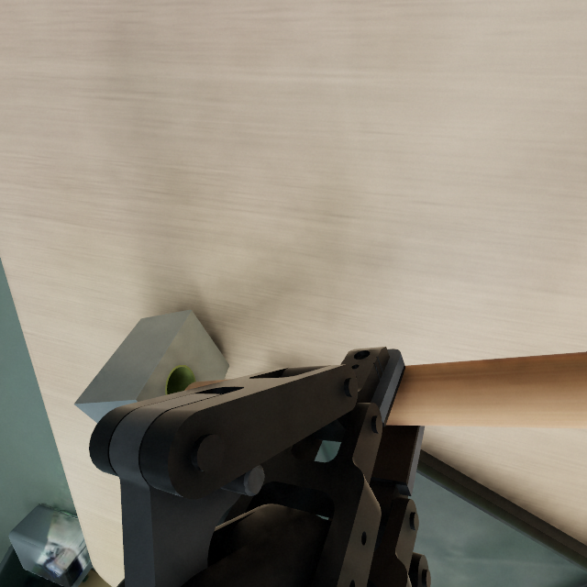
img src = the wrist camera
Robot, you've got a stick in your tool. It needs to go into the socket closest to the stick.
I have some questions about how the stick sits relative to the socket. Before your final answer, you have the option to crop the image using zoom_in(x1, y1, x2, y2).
zoom_in(120, 320, 250, 450)
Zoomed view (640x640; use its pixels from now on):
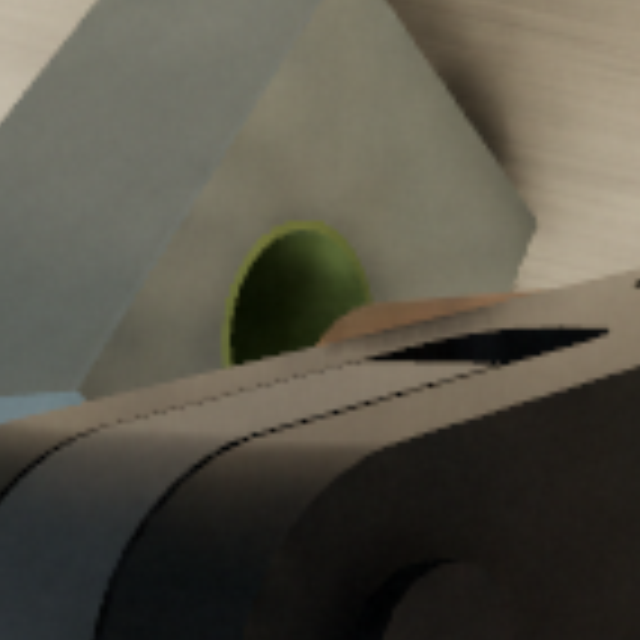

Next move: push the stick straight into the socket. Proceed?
Not yet. Tilt the stick's tail end 12.1° further from the camera, pivoting on its leading end. Move the stick 8.6 mm toward the top of the picture and 5.6 mm nearer to the camera. Then slide it straight in.
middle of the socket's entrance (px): [302, 332]
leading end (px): [371, 397]
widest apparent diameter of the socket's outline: 208 px
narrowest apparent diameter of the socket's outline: 136 px
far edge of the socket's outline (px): [367, 329]
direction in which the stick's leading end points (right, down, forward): [-0.83, 0.20, 0.52]
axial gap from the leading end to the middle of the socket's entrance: 6.3 mm
